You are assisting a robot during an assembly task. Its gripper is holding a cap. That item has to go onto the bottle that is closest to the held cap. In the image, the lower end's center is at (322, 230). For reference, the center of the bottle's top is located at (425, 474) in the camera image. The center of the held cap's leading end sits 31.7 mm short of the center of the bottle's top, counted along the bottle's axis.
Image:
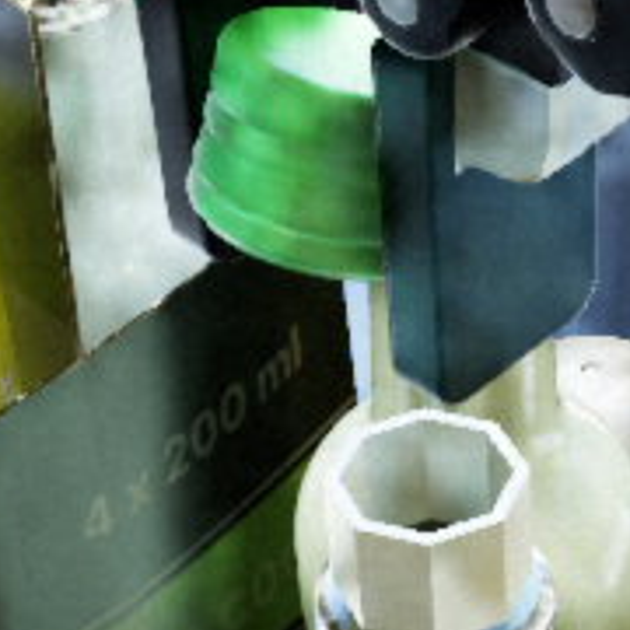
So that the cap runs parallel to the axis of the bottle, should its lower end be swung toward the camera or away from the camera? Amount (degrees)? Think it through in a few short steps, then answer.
If it were straight, the cap would be seen about 54° from end-on
It's seen about 69° from end-on
Its tail end leans 69 - 54 = 15° away from the camera, so its lower end points toward the camera
Final answer: away, 15°
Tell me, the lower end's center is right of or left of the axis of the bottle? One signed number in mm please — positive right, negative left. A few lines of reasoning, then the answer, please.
Lower end at (322, 230), bottle at (425, 474)
Gap along the axis ≈ 31.7 mm
Pushed straight on, it lands at (345, 489)
Its miss has a component of 80.9 px left
Scale that way ≈ 10.01 px/mm
Offset = 80.9 / 10.01 = 8.1 mm
Final answer: -8.1
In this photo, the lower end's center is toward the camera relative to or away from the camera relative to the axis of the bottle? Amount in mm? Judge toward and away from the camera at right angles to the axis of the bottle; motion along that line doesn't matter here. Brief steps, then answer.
Lower end at (322, 230), bottle at (425, 474)
Gap along the axis ≈ 31.7 mm
Pushed straight on, it lands at (345, 489)
Its miss has a component of 8.6 px toward the camera
Scale that way ≈ 6.59 px/mm
Offset = 8.6 / 6.59 = 1.3 mm
Final answer: toward, 1.3 mm
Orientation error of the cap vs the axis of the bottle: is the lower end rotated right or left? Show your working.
Lower end at (322, 230)
10 mm back along its center line: (345, 127)
If it were straight, that would be at (314, 138)
The difference has a component of 30.7 px right
At about 11.18 px/mm, that's 30.7 / 11.18 = 2.7 mm
Its tail end leans asin(2.7 / 10) = 16° that way, so its lower end points left
Final answer: left
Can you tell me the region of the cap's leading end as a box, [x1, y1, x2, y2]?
[186, 174, 458, 289]
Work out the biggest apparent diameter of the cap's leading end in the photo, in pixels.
278 px
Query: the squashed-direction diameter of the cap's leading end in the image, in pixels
100 px
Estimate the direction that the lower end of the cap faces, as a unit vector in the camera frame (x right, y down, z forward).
[-0.22, 0.86, 0.46]
